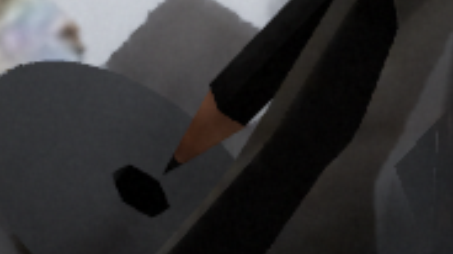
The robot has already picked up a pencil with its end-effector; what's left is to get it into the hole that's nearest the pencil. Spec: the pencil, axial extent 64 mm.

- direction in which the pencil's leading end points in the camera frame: [-0.65, 0.66, 0.38]

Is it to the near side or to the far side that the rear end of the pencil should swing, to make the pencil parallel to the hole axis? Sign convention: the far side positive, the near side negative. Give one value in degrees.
8

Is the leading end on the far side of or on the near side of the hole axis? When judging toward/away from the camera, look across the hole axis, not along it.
far side
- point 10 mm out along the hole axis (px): (187,137)
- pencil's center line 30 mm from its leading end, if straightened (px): (306,11)
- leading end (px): (162,175)
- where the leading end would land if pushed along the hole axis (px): (150,188)
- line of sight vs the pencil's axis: 50 degrees
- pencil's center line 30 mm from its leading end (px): (304,29)
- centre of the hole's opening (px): (141,190)
